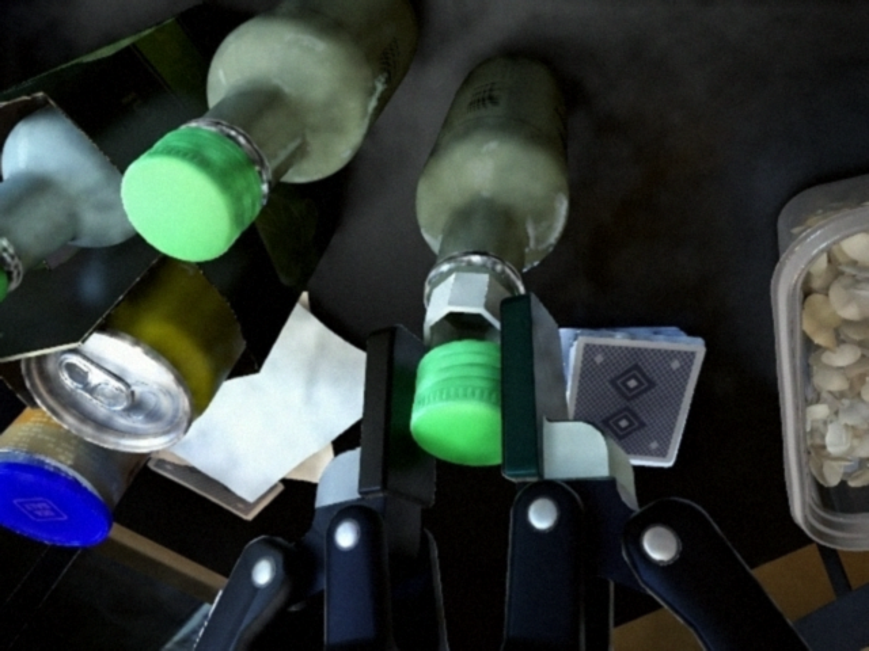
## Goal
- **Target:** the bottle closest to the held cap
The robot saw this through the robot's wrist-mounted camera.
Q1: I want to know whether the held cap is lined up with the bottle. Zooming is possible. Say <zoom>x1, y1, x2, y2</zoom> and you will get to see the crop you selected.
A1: <zoom>360, 210, 610, 460</zoom>
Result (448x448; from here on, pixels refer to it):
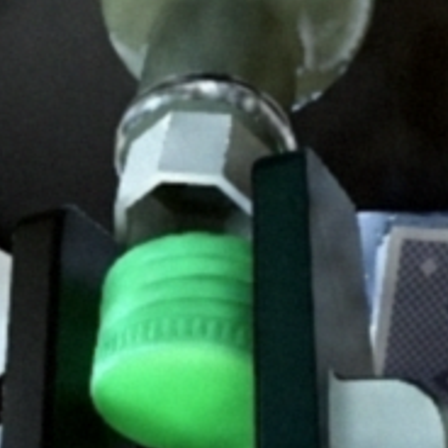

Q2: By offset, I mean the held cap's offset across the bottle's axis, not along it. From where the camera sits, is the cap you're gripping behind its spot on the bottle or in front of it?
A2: Behind

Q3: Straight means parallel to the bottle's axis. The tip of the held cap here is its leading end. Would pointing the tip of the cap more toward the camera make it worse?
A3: Yes

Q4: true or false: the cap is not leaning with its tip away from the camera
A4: true

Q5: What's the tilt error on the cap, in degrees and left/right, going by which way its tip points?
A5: 3° left
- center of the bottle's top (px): (188, 235)
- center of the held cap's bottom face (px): (208, 290)
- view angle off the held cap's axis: 54 degrees
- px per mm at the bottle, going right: 7.8
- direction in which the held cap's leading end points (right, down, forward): [0.12, -0.76, 0.64]
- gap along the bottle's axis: 7.1 mm
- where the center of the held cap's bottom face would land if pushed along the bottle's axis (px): (214, 253)
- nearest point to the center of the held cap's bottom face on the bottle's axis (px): (182, 271)
